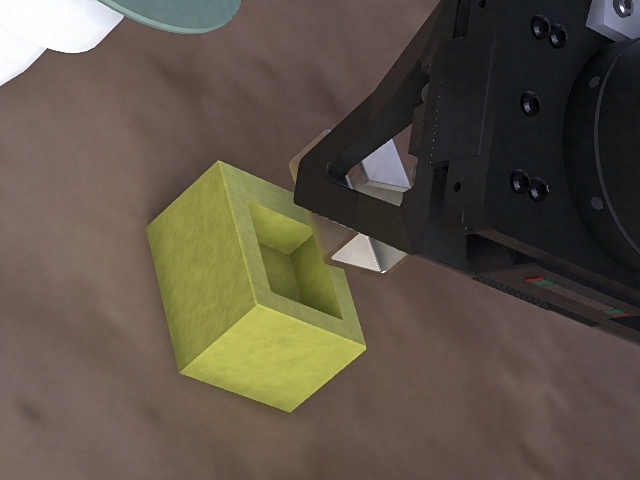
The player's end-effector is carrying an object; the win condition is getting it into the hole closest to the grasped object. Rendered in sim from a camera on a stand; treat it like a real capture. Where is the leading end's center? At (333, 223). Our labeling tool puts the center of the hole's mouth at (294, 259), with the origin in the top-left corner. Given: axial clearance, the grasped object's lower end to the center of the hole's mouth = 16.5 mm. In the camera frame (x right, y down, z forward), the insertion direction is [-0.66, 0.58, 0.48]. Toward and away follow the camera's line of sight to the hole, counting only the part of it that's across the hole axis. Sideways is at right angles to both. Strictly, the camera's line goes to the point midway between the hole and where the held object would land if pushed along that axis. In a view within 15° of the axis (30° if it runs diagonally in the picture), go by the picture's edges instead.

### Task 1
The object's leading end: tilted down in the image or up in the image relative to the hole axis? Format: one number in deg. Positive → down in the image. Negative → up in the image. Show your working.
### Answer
Leading end at (333, 223)
20 mm back along its center line: (382, 181)
If it were straight, that would be at (382, 179)
The difference has a component of 1.1 px down in the image
At about 3.76 px/mm, that's 1.1 / 3.76 = 0.3 mm
Its tail end leans asin(0.3 / 20) = 1° that way, so its leading end points up in the image
Final answer: -1
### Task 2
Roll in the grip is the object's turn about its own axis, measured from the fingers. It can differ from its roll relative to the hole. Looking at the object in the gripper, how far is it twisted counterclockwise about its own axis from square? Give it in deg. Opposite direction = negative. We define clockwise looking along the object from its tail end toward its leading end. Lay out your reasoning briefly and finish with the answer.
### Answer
Across its leading end, its midline runs from (316, 176) to (350, 271)
Square in the fingers, that would run from (321, 178) to (345, 270)
So it's rolled about 7° counterclockwise
Final answer: 7
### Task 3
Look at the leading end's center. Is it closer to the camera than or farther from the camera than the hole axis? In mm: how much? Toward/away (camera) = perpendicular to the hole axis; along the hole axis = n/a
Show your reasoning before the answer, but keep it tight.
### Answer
Leading end at (333, 223), hole at (294, 259)
Gap along the axis ≈ 16.5 mm
Pushed straight in, it lands at (293, 258)
Its miss has a component of 0.5 px closer to the camera
Scale that way ≈ 1.78 px/mm
Offset = 0.5 / 1.78 = 0.3 mm
Final answer: 0.3 mm closer
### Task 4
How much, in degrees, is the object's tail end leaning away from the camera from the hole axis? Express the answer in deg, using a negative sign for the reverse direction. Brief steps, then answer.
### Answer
Leading end at (333, 223)
20 mm back along its center line: (382, 181)
If it were straight, that would be at (382, 179)
The difference has a component of 1.2 px closer to the camera
At about 1.67 px/mm, that's 1.2 / 1.67 = 0.7 mm
Its tail end leans asin(0.7 / 20) = 2° that way, so its leading end points farther from the camera
Final answer: -2
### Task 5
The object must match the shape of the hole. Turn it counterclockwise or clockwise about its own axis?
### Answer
Clockwise
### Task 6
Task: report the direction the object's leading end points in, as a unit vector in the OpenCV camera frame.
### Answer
[-0.66, 0.56, 0.51]
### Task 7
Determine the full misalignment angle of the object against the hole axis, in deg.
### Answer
2
